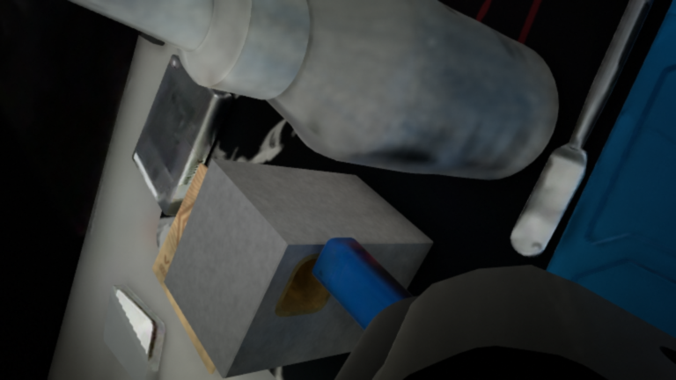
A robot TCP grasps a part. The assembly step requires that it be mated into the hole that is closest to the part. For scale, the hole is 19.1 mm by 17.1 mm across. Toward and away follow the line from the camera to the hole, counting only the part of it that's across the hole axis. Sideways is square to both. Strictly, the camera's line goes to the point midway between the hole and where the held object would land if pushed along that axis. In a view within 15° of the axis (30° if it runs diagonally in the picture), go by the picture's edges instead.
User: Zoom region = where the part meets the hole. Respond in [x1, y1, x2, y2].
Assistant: [240, 150, 470, 380]
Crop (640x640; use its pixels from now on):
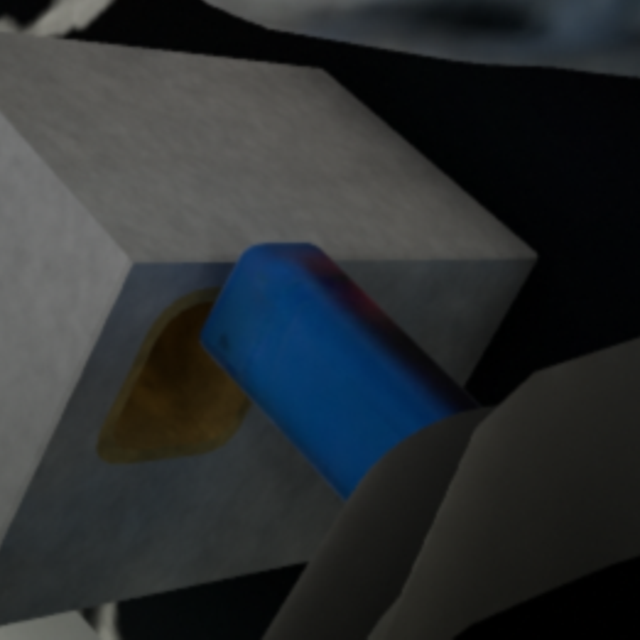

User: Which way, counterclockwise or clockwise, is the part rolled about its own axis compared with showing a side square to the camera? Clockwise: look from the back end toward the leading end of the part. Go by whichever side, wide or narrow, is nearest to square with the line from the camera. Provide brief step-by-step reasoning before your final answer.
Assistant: Across its leading end, its midline runs from (224, 338) to (274, 234)
Square to the camera, that would run from (203, 332) to (294, 242)
So it's rolled about 32° counterclockwise
=> counterclockwise

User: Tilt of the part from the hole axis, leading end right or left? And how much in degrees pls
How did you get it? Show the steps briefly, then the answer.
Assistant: Leading end at (249, 287)
20 mm back along its center line: (373, 414)
If it were straight, that would be at (372, 417)
The difference has a component of 2.2 px right
At about 10.89 px/mm, that's 2.2 / 10.89 = 0.2 mm
Its back end leans asin(0.2 / 20) = 1° that way, so its leading end points left
=> left, 1 degree

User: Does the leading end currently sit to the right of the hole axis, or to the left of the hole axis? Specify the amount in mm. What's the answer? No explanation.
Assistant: right, 9.6 mm

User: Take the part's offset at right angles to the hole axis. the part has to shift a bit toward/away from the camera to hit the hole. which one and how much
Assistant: away, 6.8 mm

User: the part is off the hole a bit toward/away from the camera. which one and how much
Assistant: toward, 6.8 mm

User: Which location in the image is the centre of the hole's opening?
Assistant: (200, 375)

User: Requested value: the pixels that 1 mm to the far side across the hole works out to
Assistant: 5.3

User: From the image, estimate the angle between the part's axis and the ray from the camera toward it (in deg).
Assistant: 55 degrees

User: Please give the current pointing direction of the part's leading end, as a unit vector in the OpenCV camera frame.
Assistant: [-0.58, -0.52, 0.63]

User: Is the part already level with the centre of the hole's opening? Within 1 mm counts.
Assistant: yes

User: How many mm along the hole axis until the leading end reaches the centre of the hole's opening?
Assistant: 0.7 mm

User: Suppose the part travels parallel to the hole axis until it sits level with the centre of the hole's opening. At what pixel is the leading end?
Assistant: (245, 282)

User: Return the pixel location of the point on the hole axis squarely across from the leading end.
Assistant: (204, 379)
